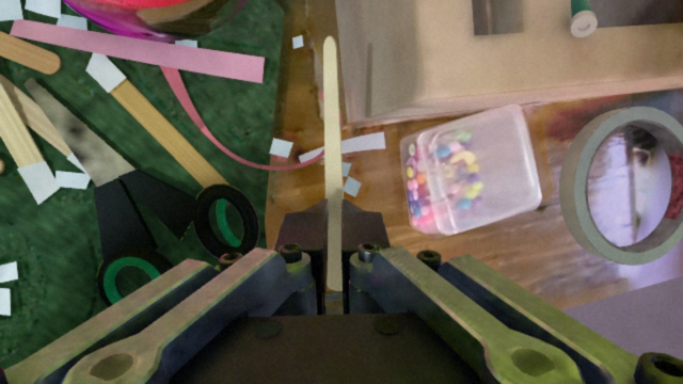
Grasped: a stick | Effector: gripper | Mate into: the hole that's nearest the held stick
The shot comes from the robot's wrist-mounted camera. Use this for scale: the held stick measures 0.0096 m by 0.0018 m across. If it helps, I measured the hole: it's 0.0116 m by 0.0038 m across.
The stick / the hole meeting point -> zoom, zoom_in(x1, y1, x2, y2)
zoom_in(280, 230, 390, 340)
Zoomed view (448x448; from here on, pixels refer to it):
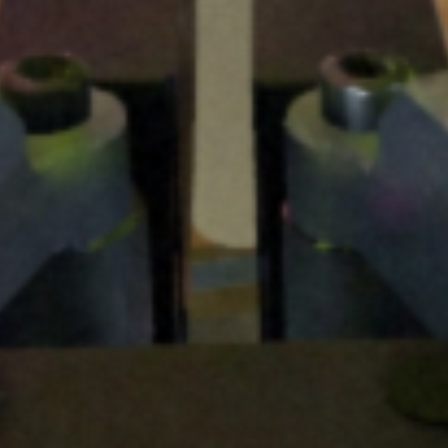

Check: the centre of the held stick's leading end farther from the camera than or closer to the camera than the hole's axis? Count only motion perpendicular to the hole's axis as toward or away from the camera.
Closer

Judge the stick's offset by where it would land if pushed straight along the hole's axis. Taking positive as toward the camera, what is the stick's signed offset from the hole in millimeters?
+2.4 mm

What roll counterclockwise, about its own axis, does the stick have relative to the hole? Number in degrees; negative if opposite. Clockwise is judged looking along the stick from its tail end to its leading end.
-19

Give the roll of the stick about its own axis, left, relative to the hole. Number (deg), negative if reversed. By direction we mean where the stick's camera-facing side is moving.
19

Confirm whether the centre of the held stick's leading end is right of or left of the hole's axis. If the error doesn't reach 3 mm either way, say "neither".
neither

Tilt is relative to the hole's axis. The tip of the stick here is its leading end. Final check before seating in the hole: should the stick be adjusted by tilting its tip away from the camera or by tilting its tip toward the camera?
It should be adjusted by tilting its tip 3° away from the camera.

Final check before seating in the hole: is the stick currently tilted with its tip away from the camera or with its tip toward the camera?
It is tilted with its tip 3° toward the camera.

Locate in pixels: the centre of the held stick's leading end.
(235, 243)

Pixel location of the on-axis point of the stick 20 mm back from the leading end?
(231, 108)

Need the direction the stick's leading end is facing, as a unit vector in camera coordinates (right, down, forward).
[0.02, 0.85, 0.52]

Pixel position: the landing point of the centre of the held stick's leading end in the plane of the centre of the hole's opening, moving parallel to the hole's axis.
(235, 287)
